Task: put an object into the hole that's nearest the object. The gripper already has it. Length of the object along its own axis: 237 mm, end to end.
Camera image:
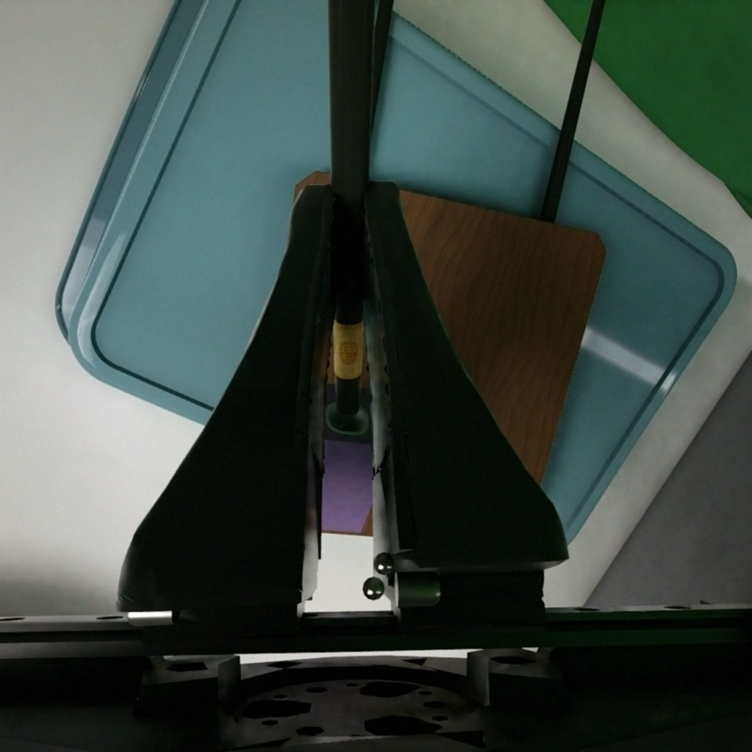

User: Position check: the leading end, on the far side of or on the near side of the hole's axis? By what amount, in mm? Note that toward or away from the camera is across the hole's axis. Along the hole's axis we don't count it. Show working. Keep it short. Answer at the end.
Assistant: Leading end at (347, 407), hole at (347, 418)
Gap along the axis ≈ 2.7 mm
Pushed straight in, it lands at (345, 413)
Its miss has a component of 3.6 px to the far side
Scale that way ≈ 2.45 px/mm
Offset = 3.6 / 2.45 = 1.5 mm
So: Far side, 1.5 mm
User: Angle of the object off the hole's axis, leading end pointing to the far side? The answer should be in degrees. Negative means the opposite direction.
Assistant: 13
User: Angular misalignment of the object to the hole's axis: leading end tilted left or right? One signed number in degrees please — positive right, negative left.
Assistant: 9
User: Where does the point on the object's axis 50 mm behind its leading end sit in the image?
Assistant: (349, 270)
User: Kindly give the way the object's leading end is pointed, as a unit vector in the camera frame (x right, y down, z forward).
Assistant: [-0.05, 0.63, 0.78]
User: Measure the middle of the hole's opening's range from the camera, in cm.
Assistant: 15.6 cm
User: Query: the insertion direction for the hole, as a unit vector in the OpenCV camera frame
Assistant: [-0.24, 0.74, 0.63]
